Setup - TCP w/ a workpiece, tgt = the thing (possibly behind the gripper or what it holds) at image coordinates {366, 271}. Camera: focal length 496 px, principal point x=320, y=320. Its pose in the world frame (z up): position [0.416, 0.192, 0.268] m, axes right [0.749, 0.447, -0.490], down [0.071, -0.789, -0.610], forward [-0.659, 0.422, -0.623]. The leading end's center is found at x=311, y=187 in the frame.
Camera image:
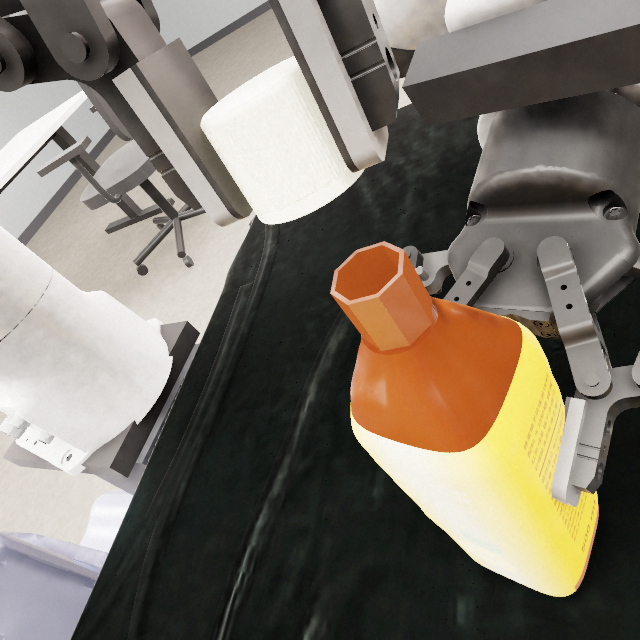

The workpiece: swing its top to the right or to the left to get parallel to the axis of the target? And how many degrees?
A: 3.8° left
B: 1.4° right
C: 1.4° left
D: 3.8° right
A
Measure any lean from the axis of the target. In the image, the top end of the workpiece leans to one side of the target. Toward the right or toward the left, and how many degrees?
Toward the right, 3.8°
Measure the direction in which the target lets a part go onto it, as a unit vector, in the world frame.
[0.00, 0.00, -1.00]
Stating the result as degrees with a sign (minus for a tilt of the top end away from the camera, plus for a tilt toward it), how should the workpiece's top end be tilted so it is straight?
+7.3°
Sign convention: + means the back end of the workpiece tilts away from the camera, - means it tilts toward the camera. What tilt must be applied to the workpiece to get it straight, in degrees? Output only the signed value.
-7.3
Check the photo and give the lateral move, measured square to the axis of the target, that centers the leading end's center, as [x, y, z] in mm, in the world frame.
[0.1, 0.2, 0.0]
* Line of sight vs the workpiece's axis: 71.5°
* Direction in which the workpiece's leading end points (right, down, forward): [0.46, 0.71, 0.53]
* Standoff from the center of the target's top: 30.2 mm
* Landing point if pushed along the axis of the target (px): x=366, y=272
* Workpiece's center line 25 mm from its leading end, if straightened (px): x=251, y=93
